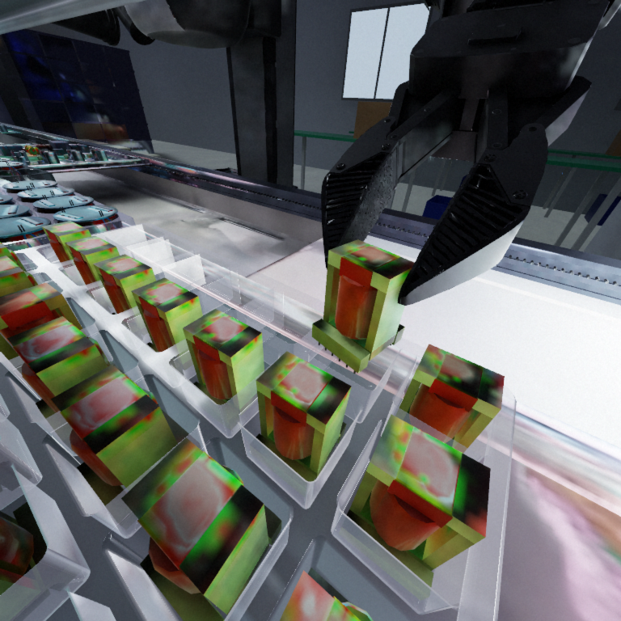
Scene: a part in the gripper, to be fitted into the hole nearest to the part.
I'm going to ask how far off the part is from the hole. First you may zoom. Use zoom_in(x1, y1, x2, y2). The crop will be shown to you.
zoom_in(230, 230, 440, 440)
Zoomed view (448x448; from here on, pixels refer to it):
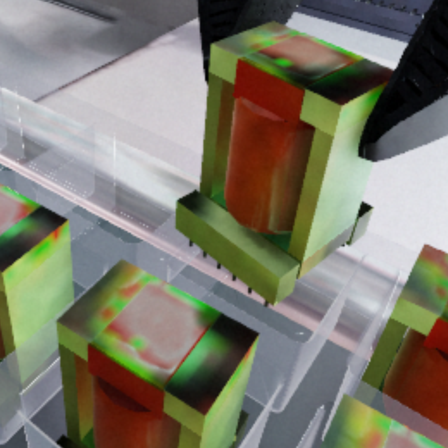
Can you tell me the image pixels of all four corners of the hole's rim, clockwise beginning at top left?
(160,261), (241,186), (371,247), (306,347)
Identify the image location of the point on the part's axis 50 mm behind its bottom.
(301,67)
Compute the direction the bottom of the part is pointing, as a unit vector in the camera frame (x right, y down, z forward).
[-0.03, 0.79, 0.61]
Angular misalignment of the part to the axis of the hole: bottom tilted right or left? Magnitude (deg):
right, 1°
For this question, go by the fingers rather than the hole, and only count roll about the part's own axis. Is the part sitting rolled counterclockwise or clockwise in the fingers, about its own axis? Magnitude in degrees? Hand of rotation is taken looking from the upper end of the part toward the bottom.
clockwise, 12°
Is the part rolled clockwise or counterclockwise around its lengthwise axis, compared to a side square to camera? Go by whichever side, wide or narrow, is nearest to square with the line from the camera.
clockwise
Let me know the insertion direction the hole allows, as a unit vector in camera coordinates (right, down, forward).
[-0.06, 0.80, 0.59]
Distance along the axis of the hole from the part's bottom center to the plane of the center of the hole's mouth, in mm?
3 mm
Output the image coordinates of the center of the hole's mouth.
(269,254)
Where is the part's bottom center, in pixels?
(267,245)
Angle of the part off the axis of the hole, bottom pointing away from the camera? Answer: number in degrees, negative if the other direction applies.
1
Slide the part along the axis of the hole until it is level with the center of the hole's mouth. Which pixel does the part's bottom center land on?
(265,255)
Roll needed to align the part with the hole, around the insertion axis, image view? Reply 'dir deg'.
ccw 12
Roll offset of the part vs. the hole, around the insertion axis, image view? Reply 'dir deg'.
cw 12
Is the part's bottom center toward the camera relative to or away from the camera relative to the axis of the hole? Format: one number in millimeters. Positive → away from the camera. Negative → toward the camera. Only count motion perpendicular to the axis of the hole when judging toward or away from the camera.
-1
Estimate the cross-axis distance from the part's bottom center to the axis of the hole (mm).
1 mm
